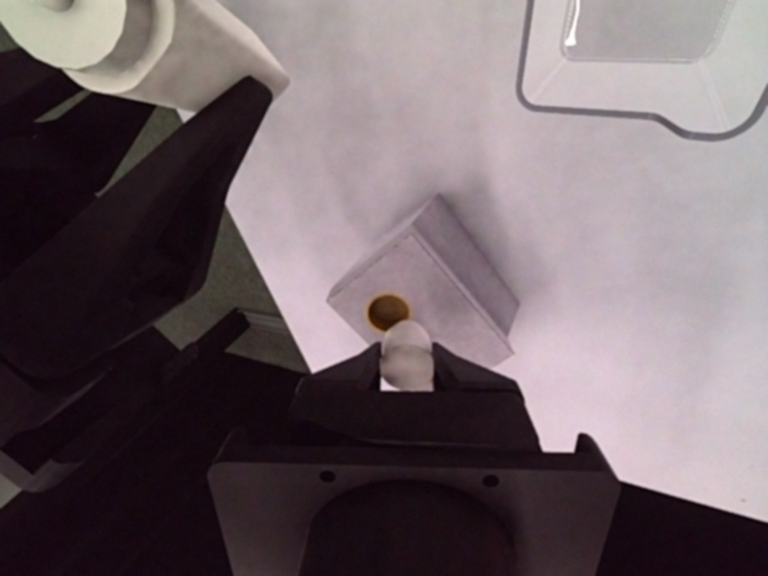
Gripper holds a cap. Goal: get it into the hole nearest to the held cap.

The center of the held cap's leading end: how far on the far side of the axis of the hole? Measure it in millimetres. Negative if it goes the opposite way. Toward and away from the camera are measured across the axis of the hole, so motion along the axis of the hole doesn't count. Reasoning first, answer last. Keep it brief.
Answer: Leading end at [406, 340], hole at [388, 313]
Gap along the axis ≈ 24.1 mm
Pushed straight in, it lands at [406, 319]
Its miss has a component of 4.5 px to the far side
Scale that way ≈ 1.48 px/mm
Offset = 4.5 / 1.48 = 3.0 mm
Answer: 3.0
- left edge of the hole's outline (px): [367, 312]
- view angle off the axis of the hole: 28°
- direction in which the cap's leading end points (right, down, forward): [0.05, -0.39, 0.92]
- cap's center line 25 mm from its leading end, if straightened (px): [407, 367]
